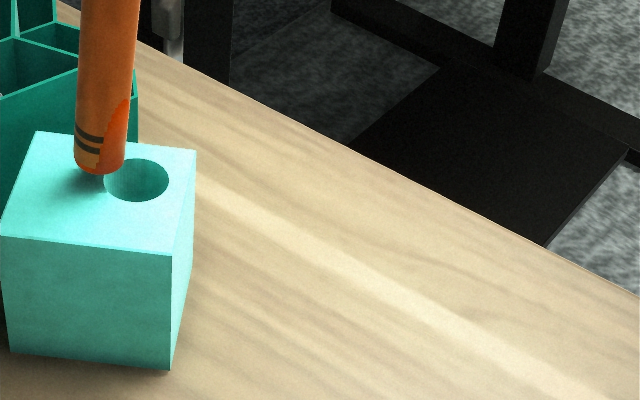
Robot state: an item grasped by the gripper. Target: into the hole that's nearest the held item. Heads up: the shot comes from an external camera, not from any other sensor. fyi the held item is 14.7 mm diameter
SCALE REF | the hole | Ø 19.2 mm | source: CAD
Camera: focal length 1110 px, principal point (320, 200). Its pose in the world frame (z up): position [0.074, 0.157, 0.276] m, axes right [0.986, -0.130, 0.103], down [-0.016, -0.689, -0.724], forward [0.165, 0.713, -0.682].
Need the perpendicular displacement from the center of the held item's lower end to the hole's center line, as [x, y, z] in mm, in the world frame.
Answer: [10.6, -1.2, 0.0]
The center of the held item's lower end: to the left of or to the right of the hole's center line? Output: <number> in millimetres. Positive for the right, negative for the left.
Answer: -10.5
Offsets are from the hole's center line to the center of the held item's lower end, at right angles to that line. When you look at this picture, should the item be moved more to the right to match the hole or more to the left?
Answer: right
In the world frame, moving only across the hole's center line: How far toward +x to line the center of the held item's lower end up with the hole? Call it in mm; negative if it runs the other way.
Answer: 10.6
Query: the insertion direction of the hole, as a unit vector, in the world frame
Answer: [0.00, 0.00, -1.00]
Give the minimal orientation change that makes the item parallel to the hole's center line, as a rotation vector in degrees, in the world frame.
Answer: [-4, -5, 0]
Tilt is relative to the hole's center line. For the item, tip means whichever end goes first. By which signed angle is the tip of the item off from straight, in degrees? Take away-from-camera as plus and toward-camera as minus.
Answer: +4°
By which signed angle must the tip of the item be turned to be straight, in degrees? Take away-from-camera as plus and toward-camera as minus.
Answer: -4°
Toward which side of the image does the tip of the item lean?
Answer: Left
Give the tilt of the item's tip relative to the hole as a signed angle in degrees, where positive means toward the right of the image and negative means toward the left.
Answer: -5°
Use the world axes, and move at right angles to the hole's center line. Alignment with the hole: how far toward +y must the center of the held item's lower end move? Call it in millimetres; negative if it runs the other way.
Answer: -1.2
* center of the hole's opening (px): (136, 179)
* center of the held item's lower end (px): (99, 158)
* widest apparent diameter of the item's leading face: 51 px
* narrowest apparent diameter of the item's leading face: 35 px
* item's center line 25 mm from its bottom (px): (104, 93)
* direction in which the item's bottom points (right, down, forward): [-0.20, 0.68, 0.71]
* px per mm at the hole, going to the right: 3.4
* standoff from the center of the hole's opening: 7.6 mm
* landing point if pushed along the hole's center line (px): (100, 177)
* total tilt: 6 degrees
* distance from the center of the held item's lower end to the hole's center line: 10.6 mm
